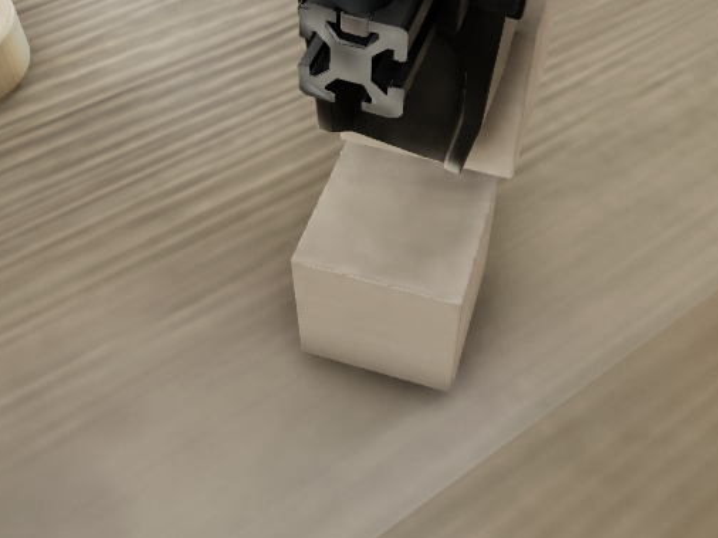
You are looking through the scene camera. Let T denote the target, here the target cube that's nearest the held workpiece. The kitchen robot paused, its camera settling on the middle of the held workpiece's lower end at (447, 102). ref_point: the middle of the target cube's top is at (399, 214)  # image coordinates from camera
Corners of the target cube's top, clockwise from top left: (346, 138), (500, 173), (462, 305), (289, 260)
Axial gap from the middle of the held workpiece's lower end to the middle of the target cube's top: 11.5 mm
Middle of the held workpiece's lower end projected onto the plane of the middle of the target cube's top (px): (443, 149)
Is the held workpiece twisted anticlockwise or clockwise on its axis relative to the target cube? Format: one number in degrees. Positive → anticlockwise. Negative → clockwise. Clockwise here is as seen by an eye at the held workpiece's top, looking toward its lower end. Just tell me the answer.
-1
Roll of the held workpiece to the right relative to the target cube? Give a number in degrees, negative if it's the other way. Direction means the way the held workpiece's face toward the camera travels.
-1
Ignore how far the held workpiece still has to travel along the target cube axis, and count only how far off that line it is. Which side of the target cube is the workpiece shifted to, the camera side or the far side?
The far side, 15.9 mm.
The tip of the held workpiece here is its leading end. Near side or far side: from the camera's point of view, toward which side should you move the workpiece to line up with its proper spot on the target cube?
Near side
